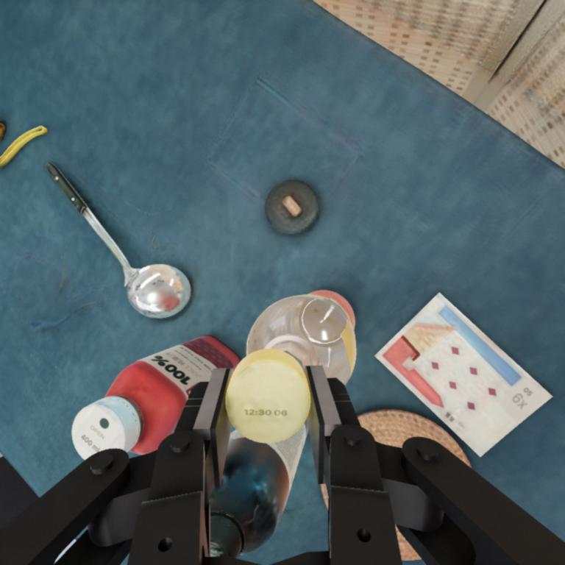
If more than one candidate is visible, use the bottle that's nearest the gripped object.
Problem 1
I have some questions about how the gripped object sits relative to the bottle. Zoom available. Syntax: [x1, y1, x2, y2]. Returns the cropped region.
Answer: [190, 300, 350, 460]
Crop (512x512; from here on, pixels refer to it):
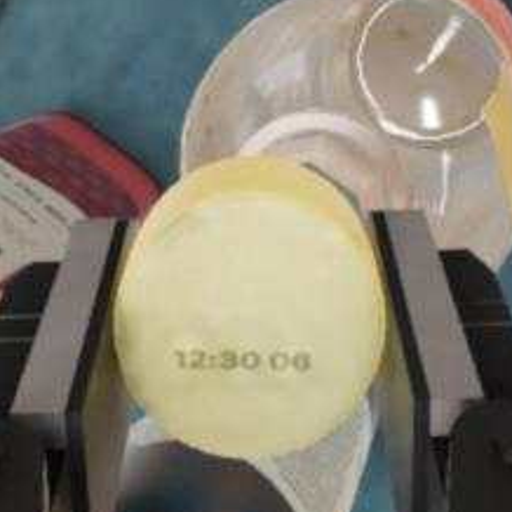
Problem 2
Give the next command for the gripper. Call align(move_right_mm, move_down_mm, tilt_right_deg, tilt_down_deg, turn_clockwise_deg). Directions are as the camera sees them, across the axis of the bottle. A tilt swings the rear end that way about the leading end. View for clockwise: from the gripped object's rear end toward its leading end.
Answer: align(0.3, 1.9, -14, -1, 0)
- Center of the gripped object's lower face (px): [252, 274]
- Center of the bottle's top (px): [296, 235]
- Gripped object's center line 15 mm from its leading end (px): [251, 321]
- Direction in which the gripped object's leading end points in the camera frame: [-0.03, -0.03, 1.00]
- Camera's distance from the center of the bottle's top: 16.2 cm
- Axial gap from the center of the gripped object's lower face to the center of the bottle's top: 24.2 mm
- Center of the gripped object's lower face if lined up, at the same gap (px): [255, 289]
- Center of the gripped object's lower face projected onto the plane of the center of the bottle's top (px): [293, 222]
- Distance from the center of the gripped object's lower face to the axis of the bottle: 1.9 mm
